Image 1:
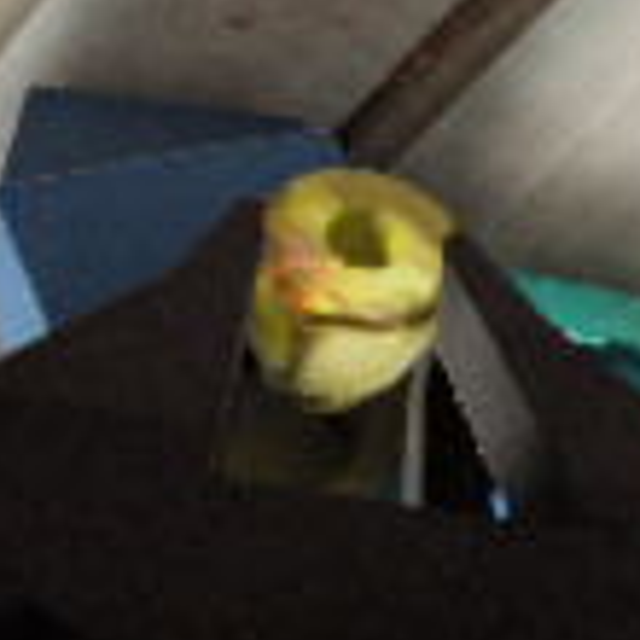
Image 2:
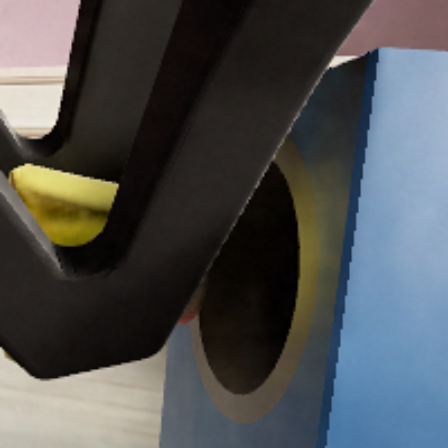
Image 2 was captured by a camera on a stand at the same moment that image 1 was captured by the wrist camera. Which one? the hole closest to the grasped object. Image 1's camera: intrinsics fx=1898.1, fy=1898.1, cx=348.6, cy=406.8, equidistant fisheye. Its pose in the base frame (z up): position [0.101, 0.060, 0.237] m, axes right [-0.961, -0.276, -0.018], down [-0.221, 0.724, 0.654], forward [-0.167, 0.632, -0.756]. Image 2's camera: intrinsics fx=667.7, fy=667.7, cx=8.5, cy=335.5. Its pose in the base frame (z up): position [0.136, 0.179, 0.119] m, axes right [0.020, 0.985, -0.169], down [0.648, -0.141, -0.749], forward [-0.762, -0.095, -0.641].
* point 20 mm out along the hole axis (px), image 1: [306, 290]
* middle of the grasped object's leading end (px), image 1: [315, 367]

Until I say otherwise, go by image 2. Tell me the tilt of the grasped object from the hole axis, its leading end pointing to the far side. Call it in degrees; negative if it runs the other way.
+1
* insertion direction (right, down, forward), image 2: [1.00, 0.03, 0.06]
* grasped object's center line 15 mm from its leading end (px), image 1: [347, 285]
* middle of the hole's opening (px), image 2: [239, 277]
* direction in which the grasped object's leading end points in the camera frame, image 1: [-0.24, 0.57, 0.79]
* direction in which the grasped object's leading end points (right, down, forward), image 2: [1.00, 0.01, 0.07]
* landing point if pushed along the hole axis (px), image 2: [221, 271]
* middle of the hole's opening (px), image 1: [263, 395]
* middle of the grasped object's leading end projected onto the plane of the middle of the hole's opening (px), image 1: [307, 386]

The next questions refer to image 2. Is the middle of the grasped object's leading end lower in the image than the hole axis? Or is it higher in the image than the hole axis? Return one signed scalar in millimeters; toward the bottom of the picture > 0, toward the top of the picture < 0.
-1

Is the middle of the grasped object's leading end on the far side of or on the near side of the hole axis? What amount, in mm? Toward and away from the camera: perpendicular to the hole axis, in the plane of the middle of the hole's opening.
6 mm to the far side
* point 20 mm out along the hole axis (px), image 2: [61, 269]
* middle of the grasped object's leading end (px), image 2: [189, 270]

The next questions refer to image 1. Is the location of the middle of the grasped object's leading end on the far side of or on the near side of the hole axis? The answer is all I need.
far side

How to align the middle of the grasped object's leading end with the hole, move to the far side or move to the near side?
near side
